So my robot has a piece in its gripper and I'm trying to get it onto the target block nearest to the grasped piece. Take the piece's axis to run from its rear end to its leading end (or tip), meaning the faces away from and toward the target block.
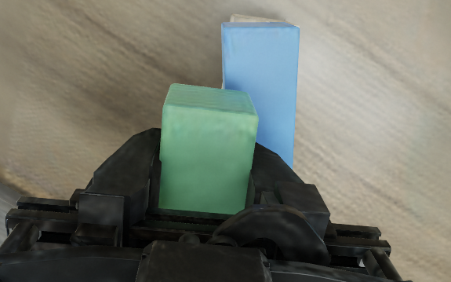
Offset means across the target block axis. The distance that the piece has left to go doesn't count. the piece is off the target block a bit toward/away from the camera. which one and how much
away, 16.1 mm

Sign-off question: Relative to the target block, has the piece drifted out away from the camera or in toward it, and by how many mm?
Out away from the camera, 16.1 mm

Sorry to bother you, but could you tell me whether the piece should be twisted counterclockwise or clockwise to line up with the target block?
Counterclockwise

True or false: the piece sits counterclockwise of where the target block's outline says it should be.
False.

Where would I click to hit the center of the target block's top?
(261, 103)

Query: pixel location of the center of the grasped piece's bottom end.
(202, 158)

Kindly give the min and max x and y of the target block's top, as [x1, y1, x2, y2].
[223, 24, 300, 174]

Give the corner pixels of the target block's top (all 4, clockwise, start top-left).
(223, 27), (300, 24), (296, 172), (226, 174)

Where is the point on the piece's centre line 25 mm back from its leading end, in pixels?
(202, 189)

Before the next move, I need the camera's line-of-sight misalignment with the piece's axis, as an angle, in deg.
23°

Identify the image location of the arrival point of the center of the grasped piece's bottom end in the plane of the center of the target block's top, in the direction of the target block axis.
(202, 153)

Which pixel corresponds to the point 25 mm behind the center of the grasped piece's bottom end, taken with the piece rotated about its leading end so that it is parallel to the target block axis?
(201, 187)
